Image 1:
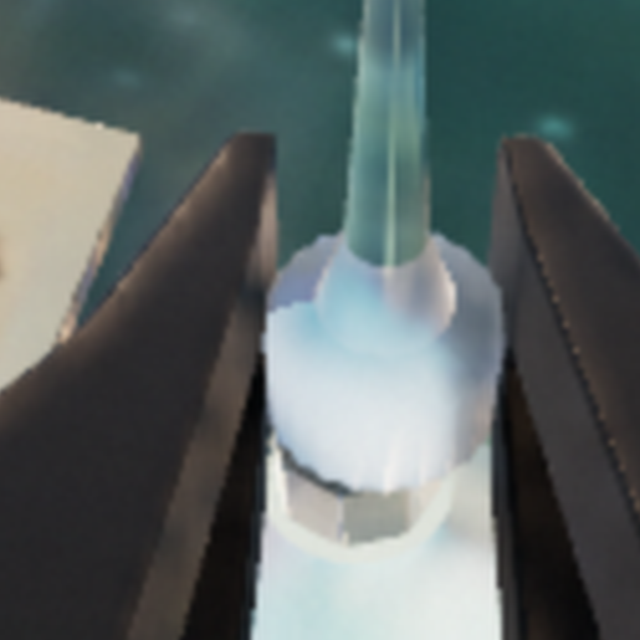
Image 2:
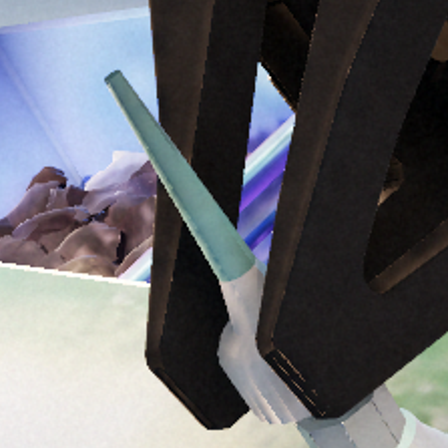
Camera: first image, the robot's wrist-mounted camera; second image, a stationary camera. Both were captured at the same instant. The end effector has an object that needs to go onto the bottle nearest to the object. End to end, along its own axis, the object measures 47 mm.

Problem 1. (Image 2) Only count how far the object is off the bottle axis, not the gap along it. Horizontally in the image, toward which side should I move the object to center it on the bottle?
The right.
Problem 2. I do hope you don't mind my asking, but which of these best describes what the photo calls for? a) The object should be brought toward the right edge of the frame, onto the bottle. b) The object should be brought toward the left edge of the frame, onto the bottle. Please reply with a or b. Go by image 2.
a
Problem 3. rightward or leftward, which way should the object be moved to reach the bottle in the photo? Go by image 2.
rightward
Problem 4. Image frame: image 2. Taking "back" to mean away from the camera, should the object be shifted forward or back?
forward
